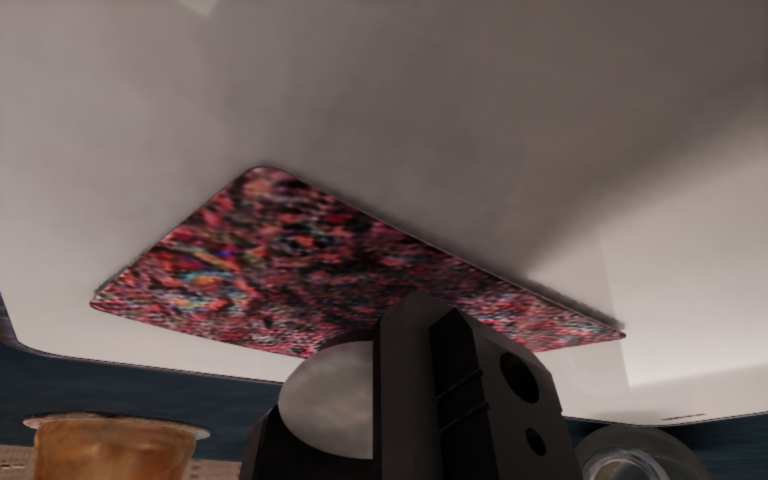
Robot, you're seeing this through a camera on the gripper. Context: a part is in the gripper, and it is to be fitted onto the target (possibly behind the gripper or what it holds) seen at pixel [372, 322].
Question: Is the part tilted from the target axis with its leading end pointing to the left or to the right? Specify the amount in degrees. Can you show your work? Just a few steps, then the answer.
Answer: Leading end at (371, 365)
10 mm back along its center line: (370, 420)
If it were straight, that would be at (370, 429)
The difference has a component of 0.5 px to the right
At about 6.45 px/mm, that's 0.5 / 6.45 = 0.1 mm
Its rear end leans asin(0.1 / 10) = 1° that way, so its leading end points to the left
=> 1° left

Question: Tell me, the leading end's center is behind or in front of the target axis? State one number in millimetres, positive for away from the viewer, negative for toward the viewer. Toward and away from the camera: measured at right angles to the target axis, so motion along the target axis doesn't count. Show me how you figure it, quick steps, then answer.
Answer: Leading end at (371, 365), target at (372, 322)
Gap along the axis ≈ 8.8 mm
Pushed straight on, it lands at (373, 315)
Its miss has a component of 7.2 px toward the viewer
Scale that way ≈ 1.83 px/mm
Offset = 7.2 / 1.83 = 3.9 mm
=> -3.9

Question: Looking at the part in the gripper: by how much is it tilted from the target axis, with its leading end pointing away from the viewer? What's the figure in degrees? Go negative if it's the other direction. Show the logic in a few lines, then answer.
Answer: If it were straight, the part would be seen about 76° from end-on
It's seen about 54° from end-on
Its rear end leans 76 - 54 = 22° toward the viewer, so its leading end points away from the viewer
=> +22
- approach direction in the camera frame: [0.02, -0.89, 0.46]
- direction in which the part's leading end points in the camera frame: [0.00, -0.65, 0.76]
